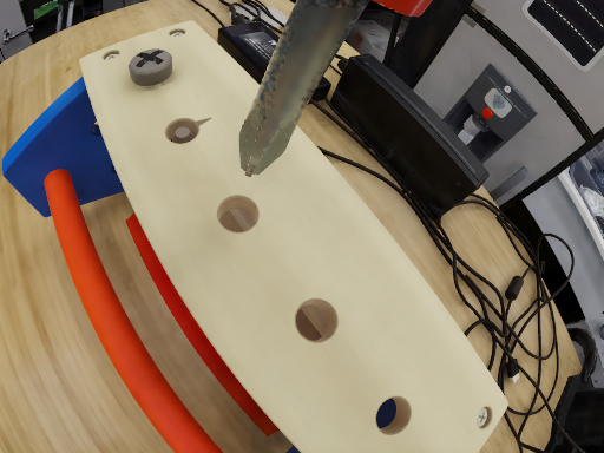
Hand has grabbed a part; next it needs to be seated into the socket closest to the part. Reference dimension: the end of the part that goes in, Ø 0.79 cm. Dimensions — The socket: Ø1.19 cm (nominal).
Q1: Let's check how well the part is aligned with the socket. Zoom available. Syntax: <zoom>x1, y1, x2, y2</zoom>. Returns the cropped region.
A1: <zoom>150, 80, 350, 280</zoom>
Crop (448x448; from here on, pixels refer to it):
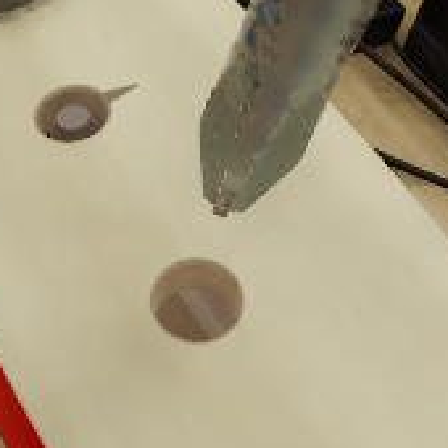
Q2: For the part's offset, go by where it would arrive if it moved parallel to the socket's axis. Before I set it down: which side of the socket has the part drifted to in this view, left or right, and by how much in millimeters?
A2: Right, 2 millimeters
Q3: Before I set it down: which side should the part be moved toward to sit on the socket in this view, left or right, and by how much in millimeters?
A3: Left, 2 millimeters
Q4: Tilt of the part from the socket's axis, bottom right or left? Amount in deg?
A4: 8.7° left
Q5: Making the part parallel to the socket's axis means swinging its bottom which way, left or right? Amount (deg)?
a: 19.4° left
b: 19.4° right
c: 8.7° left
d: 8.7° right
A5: d
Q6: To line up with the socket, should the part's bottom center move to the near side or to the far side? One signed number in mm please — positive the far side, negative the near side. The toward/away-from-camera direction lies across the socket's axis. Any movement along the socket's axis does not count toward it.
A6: -3
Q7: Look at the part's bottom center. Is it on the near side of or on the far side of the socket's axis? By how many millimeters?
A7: 3 mm to the far side
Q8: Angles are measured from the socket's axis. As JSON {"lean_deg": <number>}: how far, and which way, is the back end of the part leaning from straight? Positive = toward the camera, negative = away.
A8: {"lean_deg": -3.5}
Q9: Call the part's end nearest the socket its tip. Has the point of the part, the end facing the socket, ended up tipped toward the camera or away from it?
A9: Toward the camera
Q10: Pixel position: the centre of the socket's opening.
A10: (197, 299)
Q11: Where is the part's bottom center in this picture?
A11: (223, 202)
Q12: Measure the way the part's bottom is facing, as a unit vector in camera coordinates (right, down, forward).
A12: [-0.39, 0.44, 0.81]
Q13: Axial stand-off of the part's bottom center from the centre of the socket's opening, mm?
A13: 19 mm
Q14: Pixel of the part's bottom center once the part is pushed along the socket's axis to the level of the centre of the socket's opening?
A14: (212, 280)
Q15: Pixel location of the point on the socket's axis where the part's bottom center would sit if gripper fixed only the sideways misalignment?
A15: (205, 223)
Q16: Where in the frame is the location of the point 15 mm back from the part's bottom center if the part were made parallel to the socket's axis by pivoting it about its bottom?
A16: (238, 115)
